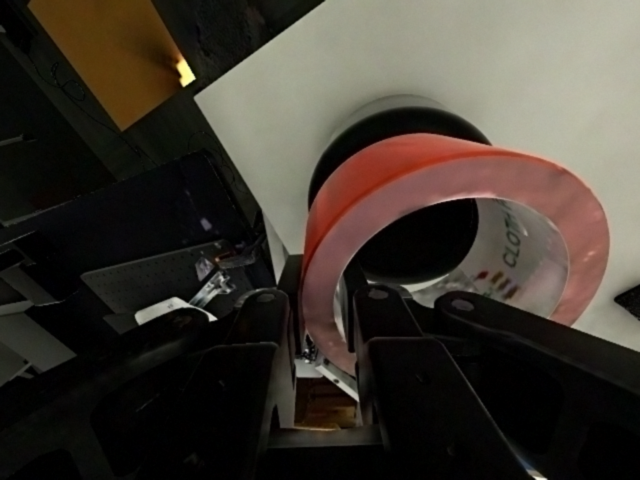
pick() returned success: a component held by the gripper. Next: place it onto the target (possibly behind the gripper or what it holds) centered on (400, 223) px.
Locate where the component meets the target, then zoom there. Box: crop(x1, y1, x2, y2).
crop(240, 20, 580, 360)
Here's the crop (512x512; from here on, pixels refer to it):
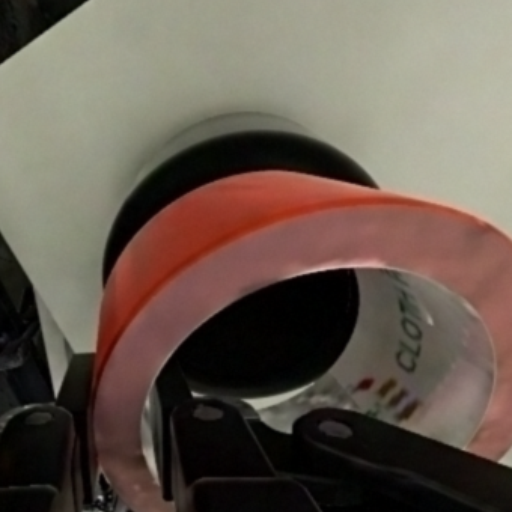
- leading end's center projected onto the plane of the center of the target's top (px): [240, 301]
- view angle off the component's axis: 34°
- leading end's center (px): [244, 327]
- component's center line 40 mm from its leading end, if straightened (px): [257, 409]
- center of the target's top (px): [241, 305]
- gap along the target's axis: 19.8 mm
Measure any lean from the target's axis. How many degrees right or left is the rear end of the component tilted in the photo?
12° right.
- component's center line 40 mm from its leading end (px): [293, 404]
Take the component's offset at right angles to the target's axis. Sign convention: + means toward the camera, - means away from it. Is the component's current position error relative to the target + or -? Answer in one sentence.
The error is +.
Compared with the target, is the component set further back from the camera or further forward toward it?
Further forward
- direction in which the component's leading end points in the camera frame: [-0.01, -0.48, 0.88]
